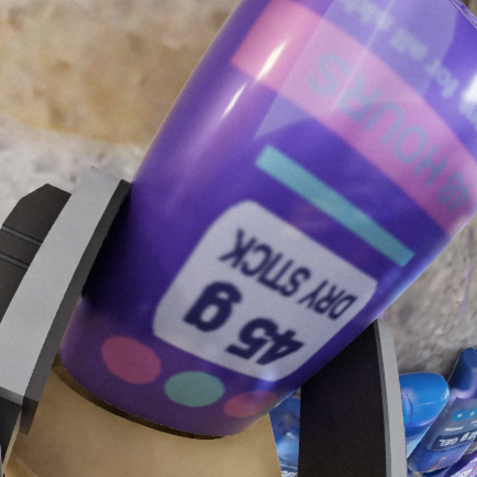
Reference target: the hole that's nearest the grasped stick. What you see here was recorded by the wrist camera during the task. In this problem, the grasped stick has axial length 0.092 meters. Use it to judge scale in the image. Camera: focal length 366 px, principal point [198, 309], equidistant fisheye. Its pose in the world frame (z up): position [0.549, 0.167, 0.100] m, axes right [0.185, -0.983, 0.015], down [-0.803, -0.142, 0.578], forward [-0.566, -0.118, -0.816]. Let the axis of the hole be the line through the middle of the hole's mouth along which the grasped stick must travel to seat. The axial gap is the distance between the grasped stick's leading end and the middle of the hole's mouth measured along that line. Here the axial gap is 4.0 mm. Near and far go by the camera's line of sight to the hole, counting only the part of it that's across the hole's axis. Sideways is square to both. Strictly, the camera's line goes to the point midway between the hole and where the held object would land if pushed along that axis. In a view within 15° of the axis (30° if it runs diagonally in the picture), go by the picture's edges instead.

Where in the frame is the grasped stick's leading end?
[165, 374]
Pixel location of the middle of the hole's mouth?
[148, 377]
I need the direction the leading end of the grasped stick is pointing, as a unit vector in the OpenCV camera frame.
[-0.50, 0.65, 0.57]
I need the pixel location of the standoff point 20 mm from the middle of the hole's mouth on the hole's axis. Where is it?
[192, 322]
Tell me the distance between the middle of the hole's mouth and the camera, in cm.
9.0 cm
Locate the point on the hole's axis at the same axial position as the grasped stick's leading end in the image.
[156, 367]
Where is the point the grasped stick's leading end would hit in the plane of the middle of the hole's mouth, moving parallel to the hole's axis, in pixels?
[157, 384]
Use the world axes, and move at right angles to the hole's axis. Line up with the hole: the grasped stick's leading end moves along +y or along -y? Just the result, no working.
+y
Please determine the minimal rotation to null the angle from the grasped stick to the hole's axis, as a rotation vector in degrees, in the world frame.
[2, 5, -3]
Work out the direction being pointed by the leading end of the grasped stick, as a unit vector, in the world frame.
[-0.94, 0.33, -0.10]
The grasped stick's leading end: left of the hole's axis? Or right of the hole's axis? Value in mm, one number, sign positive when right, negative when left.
2.6
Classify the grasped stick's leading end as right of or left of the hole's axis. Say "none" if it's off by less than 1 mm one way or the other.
right
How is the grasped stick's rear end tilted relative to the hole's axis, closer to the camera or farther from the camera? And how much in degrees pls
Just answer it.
6° closer
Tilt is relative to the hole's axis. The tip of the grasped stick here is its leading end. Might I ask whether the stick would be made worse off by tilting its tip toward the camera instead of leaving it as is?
No
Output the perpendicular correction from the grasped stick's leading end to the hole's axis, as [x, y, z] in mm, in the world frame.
[0.9, 2.2, -1.1]
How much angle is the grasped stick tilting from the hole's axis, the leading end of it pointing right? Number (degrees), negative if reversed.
0
